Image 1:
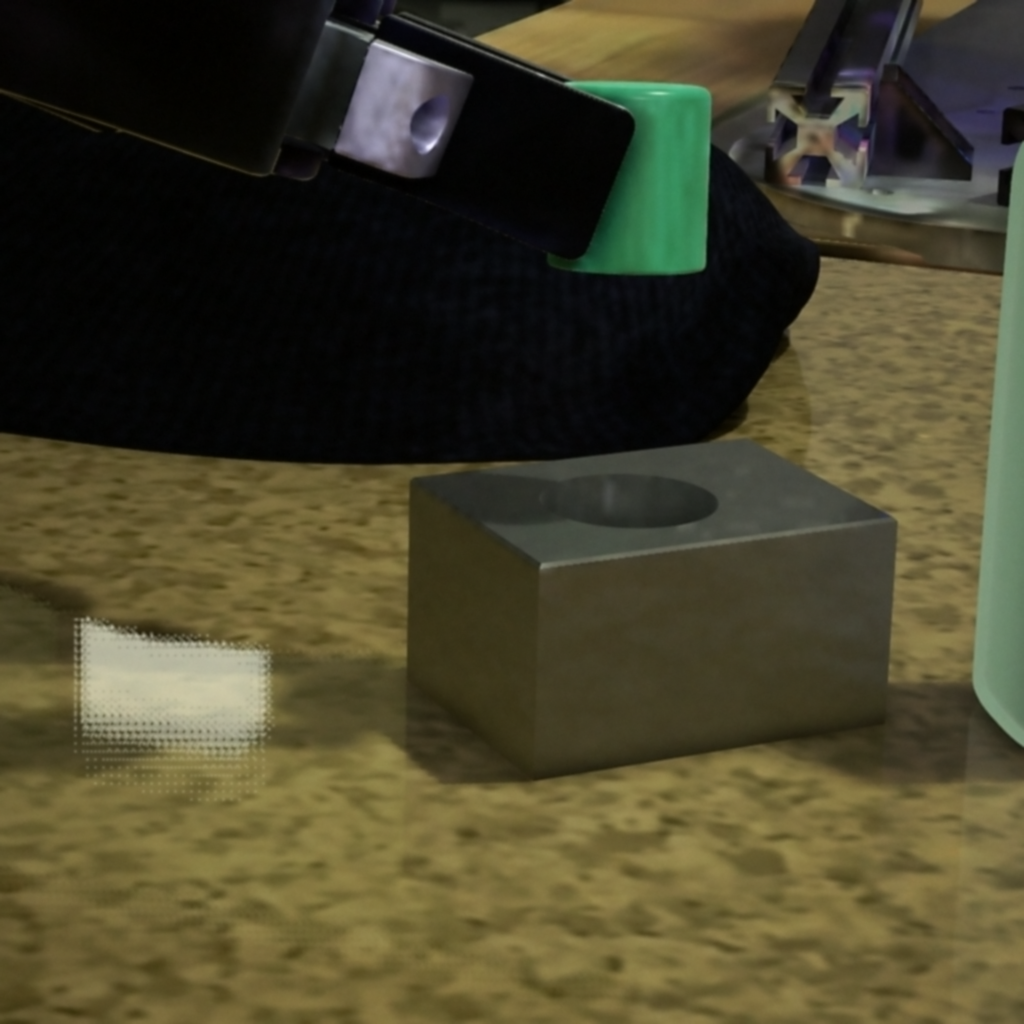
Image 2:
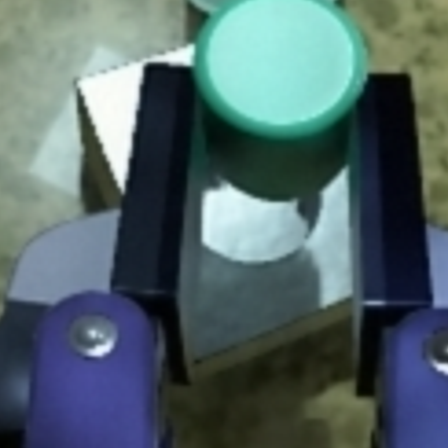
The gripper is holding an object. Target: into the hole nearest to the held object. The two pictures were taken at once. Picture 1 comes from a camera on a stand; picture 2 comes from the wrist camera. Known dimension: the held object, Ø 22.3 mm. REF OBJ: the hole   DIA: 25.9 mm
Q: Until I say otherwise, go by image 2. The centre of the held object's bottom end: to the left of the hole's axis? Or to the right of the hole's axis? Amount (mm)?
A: 0.6 mm right

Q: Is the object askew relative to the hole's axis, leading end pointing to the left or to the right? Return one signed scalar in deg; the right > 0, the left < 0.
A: +8

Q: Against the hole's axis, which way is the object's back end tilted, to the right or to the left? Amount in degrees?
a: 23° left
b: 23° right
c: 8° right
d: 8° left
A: d

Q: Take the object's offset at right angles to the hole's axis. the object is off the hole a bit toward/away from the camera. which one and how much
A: toward, 1.5 mm

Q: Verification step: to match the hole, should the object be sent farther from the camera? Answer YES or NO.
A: YES

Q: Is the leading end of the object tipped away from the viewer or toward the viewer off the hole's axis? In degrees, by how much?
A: 2° away
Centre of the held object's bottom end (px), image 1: [626, 267]
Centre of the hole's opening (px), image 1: [629, 500]
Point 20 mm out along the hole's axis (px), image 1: [633, 367]
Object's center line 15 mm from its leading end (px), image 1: [629, 160]
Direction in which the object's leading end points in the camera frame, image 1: [-0.03, 0.99, 0.17]
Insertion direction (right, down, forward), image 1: [-0.02, 0.95, 0.31]
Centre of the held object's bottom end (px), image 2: [278, 132]
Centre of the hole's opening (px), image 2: [251, 193]
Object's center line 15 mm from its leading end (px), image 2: [279, 91]
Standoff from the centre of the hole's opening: 34.6 mm
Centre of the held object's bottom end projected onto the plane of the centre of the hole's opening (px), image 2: [251, 202]
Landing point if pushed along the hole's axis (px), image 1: [618, 500]
